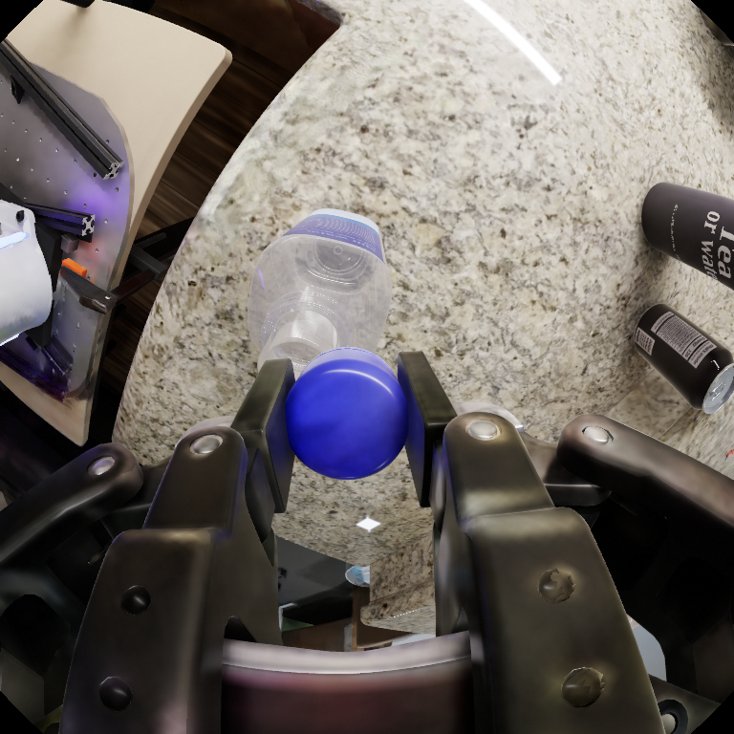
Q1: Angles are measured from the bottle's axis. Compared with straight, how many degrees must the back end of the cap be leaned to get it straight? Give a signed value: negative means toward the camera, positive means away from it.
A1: +22°
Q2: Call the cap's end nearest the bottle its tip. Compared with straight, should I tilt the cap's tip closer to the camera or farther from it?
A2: Closer to the camera.
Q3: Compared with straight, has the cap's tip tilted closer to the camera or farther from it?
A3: Farther from the camera.
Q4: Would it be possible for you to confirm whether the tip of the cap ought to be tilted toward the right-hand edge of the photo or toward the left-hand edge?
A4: It ought to be tilted toward the left-hand edge.
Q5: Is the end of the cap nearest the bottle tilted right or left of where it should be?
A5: right
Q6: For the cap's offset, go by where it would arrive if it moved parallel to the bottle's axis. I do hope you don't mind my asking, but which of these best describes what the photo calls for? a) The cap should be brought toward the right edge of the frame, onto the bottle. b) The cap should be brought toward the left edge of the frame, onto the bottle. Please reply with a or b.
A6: b
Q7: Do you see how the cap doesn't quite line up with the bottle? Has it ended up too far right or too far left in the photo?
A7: It's ended up too far right.
